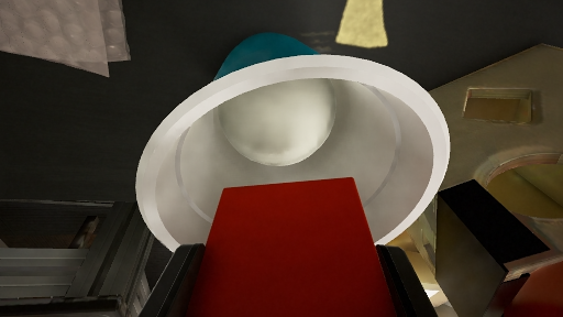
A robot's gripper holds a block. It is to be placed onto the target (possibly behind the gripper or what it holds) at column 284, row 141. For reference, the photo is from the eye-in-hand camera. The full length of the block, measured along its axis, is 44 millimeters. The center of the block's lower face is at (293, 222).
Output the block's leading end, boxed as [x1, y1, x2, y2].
[222, 175, 353, 254]
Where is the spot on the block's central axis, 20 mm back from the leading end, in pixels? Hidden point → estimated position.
(294, 273)
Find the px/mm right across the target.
2.1
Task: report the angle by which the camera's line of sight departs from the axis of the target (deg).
36.1
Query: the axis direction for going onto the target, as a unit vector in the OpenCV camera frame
[-0.13, -0.63, 0.77]
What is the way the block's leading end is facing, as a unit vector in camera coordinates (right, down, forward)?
[0.03, -0.62, 0.79]
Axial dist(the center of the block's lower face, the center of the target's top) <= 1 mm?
No
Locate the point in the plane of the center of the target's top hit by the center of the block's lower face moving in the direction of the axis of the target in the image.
(281, 161)
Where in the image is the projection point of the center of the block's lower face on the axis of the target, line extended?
(299, 200)
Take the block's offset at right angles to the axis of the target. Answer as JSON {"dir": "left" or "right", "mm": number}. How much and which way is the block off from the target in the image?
{"dir": "left", "mm": 3.9}
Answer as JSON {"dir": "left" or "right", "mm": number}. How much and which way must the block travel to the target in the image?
{"dir": "right", "mm": 3.9}
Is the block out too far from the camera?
Yes
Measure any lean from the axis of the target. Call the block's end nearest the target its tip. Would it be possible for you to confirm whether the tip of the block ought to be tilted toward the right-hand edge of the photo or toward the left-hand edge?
It ought to be tilted toward the left-hand edge.
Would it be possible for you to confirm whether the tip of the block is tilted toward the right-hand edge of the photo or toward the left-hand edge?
It is tilted toward the right-hand edge.
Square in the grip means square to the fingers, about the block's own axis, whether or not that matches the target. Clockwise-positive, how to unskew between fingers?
+6.3°
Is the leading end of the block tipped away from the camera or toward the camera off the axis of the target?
Away
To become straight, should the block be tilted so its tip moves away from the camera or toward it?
It should be tilted so its tip moves toward the camera.
